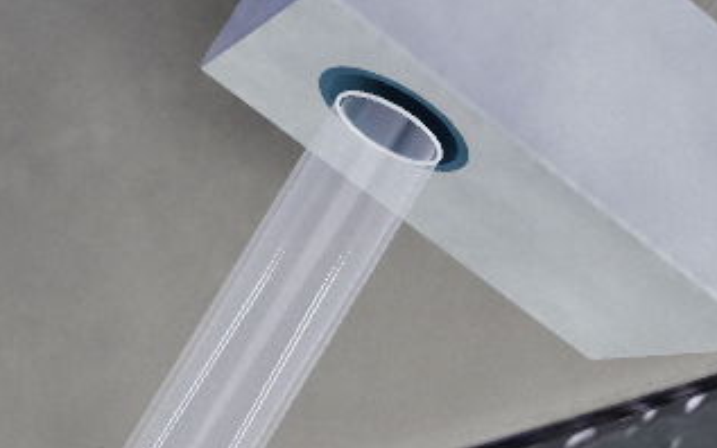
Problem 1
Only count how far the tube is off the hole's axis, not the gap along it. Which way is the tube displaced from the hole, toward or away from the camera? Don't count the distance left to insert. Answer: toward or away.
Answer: toward
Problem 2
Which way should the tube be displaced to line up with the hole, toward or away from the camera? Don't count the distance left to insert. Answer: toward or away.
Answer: away
